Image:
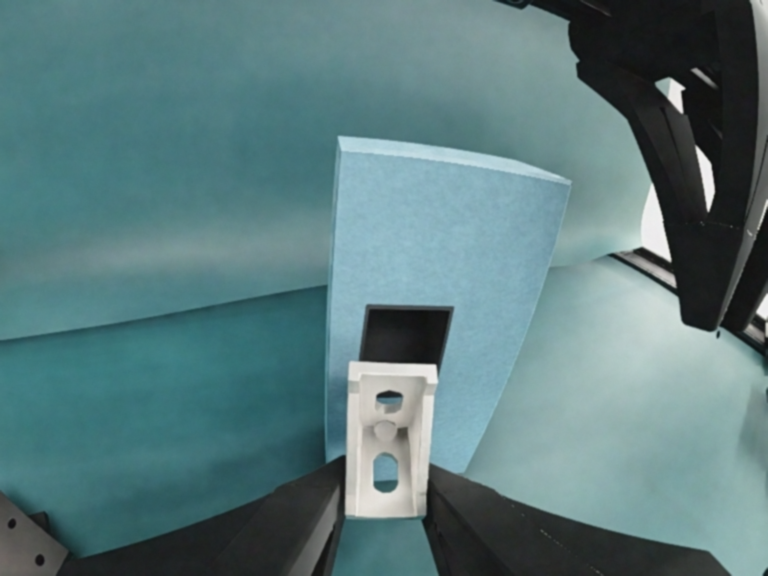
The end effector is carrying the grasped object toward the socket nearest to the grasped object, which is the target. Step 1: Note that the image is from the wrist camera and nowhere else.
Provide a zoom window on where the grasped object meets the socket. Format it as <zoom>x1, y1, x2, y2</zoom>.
<zoom>230, 240, 560, 570</zoom>
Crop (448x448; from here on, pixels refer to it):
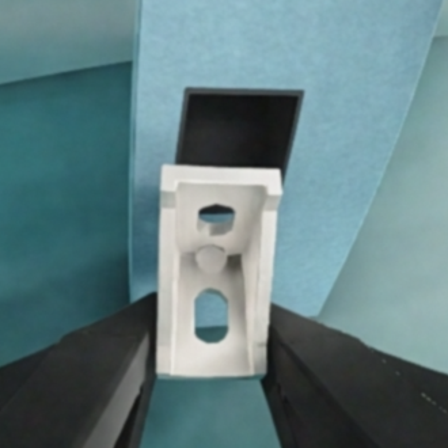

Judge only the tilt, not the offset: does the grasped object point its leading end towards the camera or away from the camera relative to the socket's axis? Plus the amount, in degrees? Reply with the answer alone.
10 deg towards

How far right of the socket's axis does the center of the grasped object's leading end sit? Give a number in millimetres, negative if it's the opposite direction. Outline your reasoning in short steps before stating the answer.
Leading end at [214, 212], socket at [234, 157]
Gap along the axis ≈ 16.1 mm
Pushed straight in, it lands at [202, 156]
Its miss has a component of 30.2 px left
Scale that way ≈ 4.83 px/mm
Offset = 30.2 / 4.83 = 6.3 mm
Answer: -6.3

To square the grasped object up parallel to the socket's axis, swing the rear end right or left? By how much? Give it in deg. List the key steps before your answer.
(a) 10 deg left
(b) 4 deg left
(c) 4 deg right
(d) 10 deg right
Leading end at [214, 212]
20 mm back along its center line: [215, 317]
If it were straight, that would be at [234, 305]
The difference has a component of 22.4 px left
At about 6.51 px/mm, that's 22.4 / 6.51 = 3.4 mm
Its rear end leans asin(3.4 / 20) = 10° that way, so its leading end points right
Answer: d

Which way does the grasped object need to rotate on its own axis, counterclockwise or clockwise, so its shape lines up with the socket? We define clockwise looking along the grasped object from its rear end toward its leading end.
Clockwise

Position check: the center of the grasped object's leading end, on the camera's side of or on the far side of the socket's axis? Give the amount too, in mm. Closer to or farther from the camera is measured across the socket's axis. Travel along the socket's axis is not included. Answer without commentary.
2.4 mm to the camera's side

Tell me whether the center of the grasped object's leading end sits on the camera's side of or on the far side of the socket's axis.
Camera's side
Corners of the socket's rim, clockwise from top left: [185, 93], [302, 95], [272, 208], [173, 210]
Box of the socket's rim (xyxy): [173, 93, 302, 210]
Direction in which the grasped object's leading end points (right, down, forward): [0.00, -0.65, 0.76]
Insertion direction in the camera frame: [-0.14, -0.48, 0.87]
